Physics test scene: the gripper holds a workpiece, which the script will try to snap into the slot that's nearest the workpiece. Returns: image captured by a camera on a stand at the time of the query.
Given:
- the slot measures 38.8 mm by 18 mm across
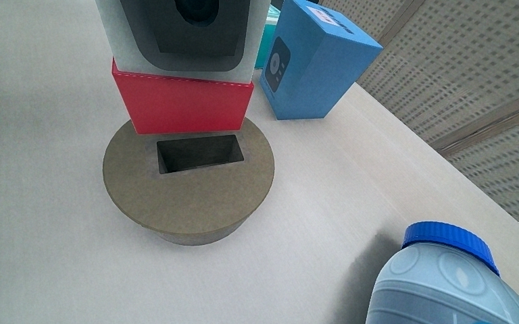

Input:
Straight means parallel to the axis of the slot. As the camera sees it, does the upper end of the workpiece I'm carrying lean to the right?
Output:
Yes

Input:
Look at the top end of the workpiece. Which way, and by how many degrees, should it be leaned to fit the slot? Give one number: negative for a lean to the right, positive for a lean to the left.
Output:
+2°

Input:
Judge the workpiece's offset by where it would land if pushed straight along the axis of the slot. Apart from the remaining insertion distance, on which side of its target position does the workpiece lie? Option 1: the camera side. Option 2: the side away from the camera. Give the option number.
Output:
2

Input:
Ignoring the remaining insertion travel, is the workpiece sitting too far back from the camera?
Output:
Yes.

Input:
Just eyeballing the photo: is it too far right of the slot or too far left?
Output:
It's too far left.

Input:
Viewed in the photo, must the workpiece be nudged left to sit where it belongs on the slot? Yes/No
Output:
No

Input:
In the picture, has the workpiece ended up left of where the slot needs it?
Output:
Yes
